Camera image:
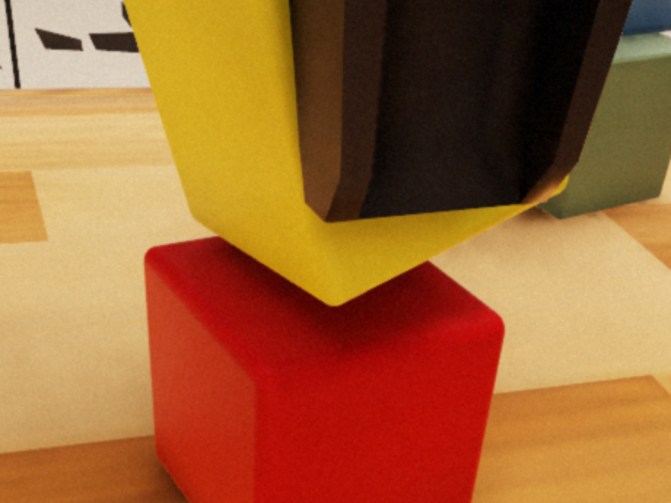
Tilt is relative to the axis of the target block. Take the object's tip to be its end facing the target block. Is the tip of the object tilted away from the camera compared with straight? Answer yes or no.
yes
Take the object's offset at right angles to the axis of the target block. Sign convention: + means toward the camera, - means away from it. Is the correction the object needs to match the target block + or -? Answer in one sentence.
The correction is +.
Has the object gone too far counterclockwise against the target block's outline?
Yes
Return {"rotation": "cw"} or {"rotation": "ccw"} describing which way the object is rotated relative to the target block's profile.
{"rotation": "ccw"}
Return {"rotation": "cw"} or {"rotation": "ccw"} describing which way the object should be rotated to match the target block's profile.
{"rotation": "cw"}
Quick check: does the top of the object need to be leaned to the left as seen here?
No.
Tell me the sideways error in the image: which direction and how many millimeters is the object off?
Right, 4.8 mm
